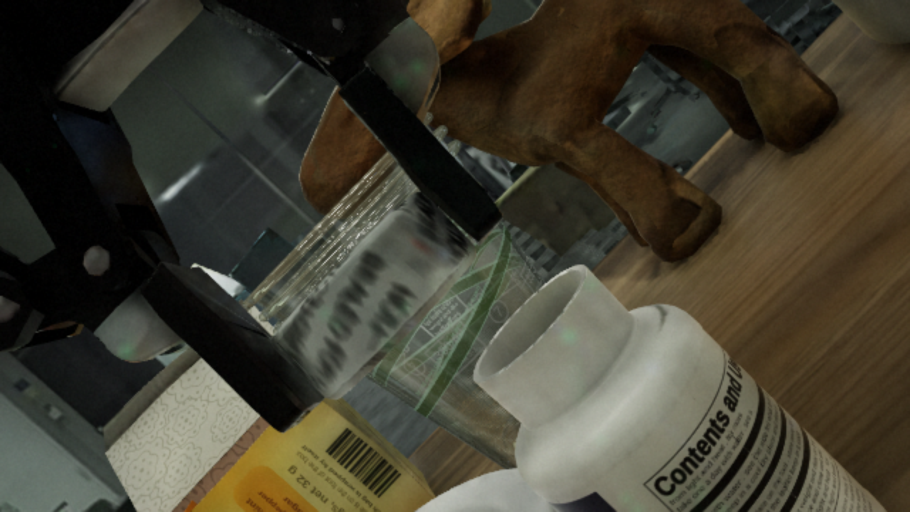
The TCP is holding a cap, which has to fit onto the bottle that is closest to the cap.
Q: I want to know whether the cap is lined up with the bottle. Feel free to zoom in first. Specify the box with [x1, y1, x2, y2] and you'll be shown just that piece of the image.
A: [260, 92, 680, 512]
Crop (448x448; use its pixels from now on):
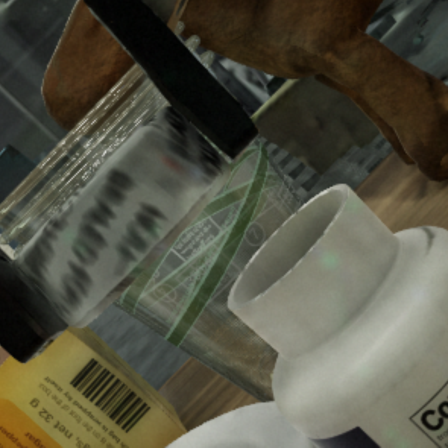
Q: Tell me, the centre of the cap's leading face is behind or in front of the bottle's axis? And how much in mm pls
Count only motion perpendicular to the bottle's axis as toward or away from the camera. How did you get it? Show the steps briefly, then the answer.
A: Leading end at (156, 250), bottle at (286, 245)
Gap along the axis ≈ 17.5 mm
Pushed straight on, it lands at (228, 318)
Its miss has a component of 8.0 px toward the viewer
Scale that way ≈ 1.3 px/mm
Offset = 8.0 / 1.3 = 6.2 mm
Final answer: In front, 6.2 mm
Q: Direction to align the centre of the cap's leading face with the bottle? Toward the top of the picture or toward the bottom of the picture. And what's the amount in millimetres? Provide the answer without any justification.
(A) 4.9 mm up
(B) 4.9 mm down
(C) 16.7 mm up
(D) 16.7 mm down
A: C
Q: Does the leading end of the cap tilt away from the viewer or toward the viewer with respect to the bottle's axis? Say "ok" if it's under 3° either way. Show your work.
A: If it were straight, the cap would be seen about 82° from end-on
It's seen about 87° from end-on
Its tail end leans 87 - 82 = 5° away from the viewer, so its leading end points toward the viewer
Final answer: Toward
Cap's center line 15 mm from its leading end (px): (95, 190)
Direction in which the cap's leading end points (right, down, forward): [0.71, 0.70, 0.03]
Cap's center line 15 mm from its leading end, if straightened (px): (94, 191)
